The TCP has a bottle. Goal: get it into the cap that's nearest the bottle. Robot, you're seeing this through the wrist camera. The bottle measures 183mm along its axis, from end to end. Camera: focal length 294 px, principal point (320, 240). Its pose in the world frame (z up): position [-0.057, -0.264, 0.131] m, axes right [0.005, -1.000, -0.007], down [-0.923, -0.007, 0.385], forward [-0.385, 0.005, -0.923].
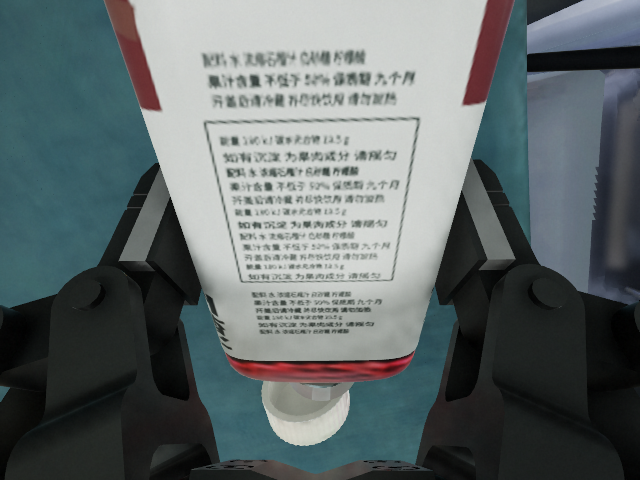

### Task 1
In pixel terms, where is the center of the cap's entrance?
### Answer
(303, 381)
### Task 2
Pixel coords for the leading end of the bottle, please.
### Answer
(321, 363)
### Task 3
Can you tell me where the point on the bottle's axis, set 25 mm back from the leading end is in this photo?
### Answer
(320, 328)
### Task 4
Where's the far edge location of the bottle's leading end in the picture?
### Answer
(314, 333)
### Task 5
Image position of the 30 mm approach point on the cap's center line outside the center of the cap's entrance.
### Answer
(291, 330)
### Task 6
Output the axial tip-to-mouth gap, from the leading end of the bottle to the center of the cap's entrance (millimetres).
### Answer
9.3
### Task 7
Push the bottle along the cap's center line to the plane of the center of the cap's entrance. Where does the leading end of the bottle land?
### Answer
(324, 378)
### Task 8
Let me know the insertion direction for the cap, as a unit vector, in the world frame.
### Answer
[-0.99, -0.16, 0.00]
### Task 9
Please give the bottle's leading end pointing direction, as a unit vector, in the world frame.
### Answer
[-0.98, -0.02, -0.21]
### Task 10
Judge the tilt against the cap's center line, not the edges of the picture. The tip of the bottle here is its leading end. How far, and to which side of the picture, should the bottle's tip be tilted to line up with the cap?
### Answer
5° to the right
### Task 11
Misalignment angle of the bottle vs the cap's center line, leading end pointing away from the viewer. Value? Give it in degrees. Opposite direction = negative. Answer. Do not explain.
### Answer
14
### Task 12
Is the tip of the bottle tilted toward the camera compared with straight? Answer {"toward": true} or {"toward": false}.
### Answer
{"toward": false}
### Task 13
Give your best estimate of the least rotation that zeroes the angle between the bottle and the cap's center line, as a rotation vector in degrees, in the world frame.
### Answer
[-2, 12, 8]
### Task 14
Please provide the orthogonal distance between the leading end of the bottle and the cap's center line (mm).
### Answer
9.7
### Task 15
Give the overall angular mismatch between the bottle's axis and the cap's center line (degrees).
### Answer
15
